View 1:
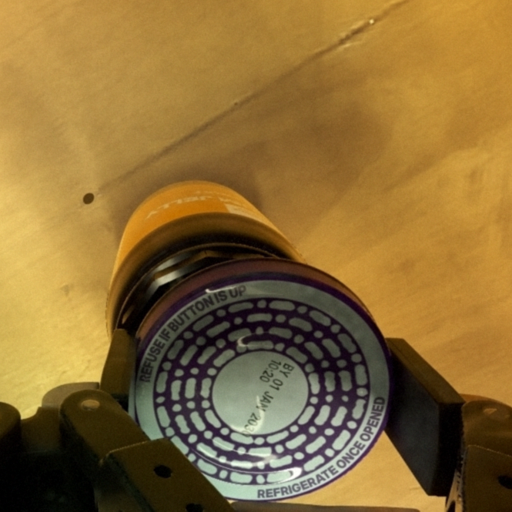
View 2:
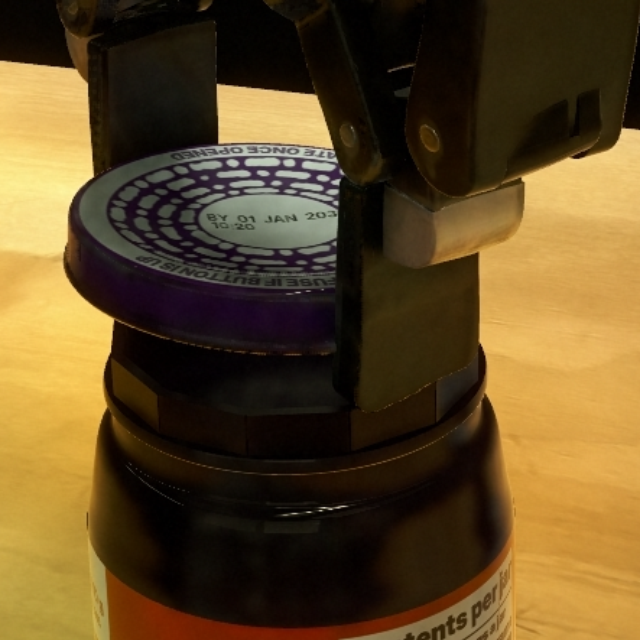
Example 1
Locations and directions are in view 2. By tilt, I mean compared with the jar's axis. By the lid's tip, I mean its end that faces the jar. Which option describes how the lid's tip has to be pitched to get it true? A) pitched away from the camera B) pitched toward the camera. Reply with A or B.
A
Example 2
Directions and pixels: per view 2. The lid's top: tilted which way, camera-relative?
Away from the camera.
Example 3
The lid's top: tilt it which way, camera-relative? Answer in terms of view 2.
Toward the camera.
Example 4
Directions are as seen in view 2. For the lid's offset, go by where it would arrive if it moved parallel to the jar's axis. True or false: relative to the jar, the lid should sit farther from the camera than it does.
False
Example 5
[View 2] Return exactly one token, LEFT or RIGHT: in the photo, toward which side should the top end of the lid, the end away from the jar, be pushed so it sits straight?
LEFT
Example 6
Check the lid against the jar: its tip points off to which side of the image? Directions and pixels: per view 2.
Left
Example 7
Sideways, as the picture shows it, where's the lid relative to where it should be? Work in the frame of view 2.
Too far left
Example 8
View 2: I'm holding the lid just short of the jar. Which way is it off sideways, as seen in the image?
Left.
